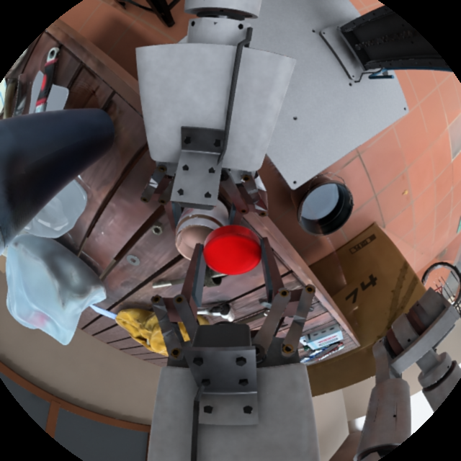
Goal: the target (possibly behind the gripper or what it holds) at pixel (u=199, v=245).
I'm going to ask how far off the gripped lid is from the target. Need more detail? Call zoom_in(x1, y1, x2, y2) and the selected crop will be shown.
zoom_in(100, 120, 310, 330)
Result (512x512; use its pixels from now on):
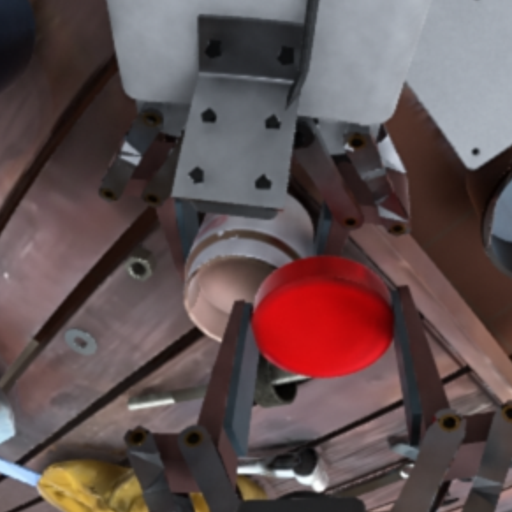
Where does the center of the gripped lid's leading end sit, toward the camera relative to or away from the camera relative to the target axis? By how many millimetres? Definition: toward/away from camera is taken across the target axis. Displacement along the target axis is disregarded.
4.4 mm toward
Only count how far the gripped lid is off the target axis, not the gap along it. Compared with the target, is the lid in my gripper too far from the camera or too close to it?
It's too close to the camera.
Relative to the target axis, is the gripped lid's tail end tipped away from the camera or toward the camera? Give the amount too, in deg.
1° away
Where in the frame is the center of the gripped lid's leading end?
(323, 311)
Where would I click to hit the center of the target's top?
(242, 305)
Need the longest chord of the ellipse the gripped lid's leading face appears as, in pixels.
137
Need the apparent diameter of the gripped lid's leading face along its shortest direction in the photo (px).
101
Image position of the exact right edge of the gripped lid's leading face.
(390, 317)
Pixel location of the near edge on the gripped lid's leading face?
(333, 255)
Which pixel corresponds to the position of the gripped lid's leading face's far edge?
(314, 356)
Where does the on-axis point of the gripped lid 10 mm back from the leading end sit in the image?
(323, 328)
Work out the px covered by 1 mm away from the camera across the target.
1.8
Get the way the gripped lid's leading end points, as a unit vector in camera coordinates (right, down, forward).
[0.00, -0.61, 0.79]
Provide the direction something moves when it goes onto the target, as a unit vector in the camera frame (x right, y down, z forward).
[0.01, -0.59, 0.81]
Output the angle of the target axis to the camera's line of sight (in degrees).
42
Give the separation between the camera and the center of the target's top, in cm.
19.2 cm
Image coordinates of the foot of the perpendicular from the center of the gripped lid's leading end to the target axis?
(241, 310)
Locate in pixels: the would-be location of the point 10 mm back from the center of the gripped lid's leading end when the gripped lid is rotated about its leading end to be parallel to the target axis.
(323, 328)
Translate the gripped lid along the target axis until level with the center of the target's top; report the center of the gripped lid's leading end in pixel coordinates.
(323, 306)
